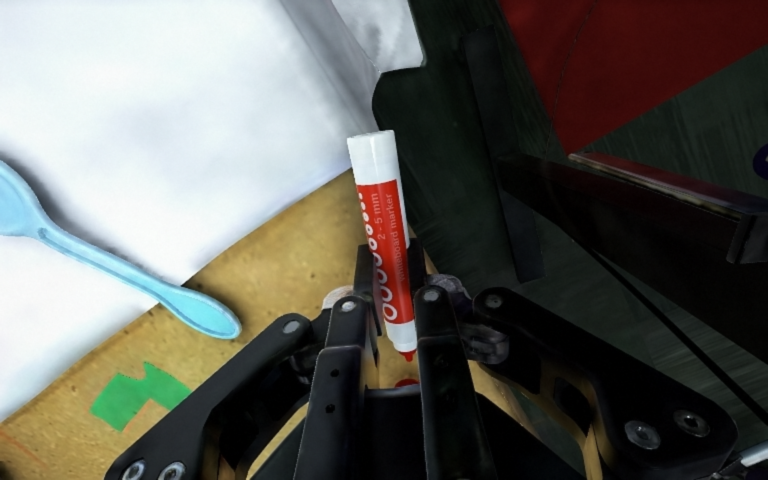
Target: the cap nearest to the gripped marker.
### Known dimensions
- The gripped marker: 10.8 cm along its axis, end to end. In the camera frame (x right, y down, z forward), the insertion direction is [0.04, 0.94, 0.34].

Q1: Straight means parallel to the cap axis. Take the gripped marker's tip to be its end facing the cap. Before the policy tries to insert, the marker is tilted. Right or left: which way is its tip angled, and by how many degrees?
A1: Right, 7.4 degrees
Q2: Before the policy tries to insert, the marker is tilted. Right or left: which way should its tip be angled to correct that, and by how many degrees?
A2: Left, 7.4 degrees
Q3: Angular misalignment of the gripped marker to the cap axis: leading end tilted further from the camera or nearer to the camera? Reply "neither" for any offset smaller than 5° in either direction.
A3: neither
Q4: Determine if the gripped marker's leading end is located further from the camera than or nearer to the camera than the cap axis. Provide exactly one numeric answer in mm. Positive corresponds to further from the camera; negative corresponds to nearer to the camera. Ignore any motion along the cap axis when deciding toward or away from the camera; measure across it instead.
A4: -0.1
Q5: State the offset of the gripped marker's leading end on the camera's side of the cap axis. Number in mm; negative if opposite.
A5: 0.1
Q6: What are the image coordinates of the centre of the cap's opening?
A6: [409, 390]
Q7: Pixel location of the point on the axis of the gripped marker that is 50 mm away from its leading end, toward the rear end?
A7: [393, 269]
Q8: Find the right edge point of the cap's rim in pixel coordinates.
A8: [422, 390]
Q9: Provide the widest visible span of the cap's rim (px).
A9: 26 px
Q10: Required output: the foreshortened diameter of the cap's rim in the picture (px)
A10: 20 px
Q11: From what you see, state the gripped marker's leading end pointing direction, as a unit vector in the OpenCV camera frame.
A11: [0.17, 0.92, 0.35]
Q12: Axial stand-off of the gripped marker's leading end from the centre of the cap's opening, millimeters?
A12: 19.2 mm
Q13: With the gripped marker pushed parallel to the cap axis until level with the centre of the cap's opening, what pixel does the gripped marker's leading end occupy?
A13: [409, 390]
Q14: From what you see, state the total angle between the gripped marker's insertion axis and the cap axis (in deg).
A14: 7.5°
